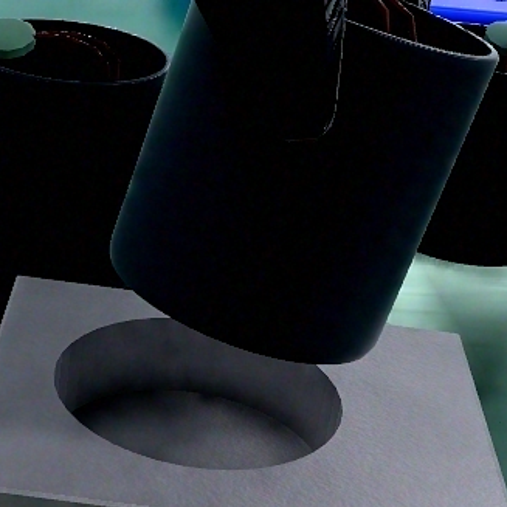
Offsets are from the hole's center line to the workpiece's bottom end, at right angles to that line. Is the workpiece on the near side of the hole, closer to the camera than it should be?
No
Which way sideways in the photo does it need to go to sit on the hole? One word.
left
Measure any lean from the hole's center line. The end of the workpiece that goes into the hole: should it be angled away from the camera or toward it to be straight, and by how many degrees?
Away from the camera, 5°
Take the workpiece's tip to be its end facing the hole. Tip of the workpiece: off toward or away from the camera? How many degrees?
Toward, 5°
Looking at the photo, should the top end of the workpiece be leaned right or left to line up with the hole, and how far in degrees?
Left, 11°
